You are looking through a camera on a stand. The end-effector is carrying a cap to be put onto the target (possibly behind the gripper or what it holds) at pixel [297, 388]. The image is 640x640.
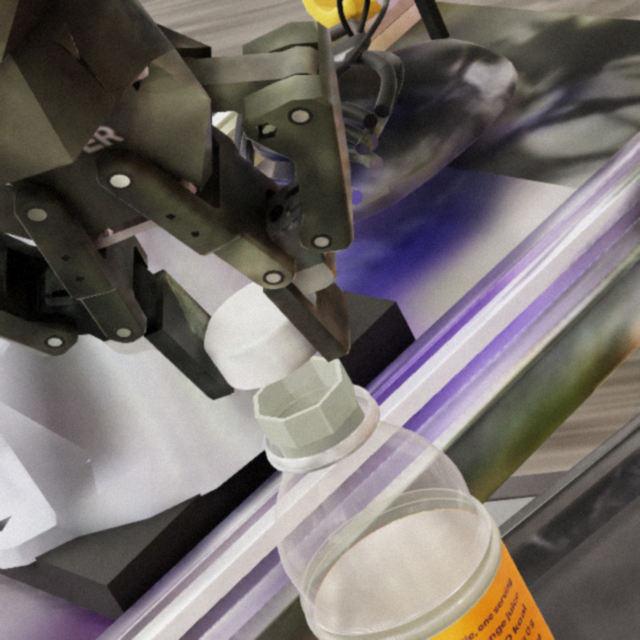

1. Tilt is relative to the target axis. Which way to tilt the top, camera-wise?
Toward the camera.

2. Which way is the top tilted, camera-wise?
Away from the camera.

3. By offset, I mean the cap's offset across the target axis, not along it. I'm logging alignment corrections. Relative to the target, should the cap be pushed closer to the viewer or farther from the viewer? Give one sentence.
It should be pushed closer to the viewer.

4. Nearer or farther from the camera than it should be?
farther

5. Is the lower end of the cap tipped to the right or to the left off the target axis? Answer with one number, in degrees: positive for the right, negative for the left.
5

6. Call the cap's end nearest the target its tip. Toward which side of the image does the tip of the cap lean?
Right

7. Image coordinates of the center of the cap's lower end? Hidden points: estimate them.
[278, 347]

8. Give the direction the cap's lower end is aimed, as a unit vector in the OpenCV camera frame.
[0.49, 0.74, 0.46]

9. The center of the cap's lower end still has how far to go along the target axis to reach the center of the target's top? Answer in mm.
14 mm

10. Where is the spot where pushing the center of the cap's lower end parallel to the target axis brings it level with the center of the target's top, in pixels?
[298, 384]

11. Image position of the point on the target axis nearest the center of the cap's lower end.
[276, 351]

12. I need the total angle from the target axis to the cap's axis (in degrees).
5
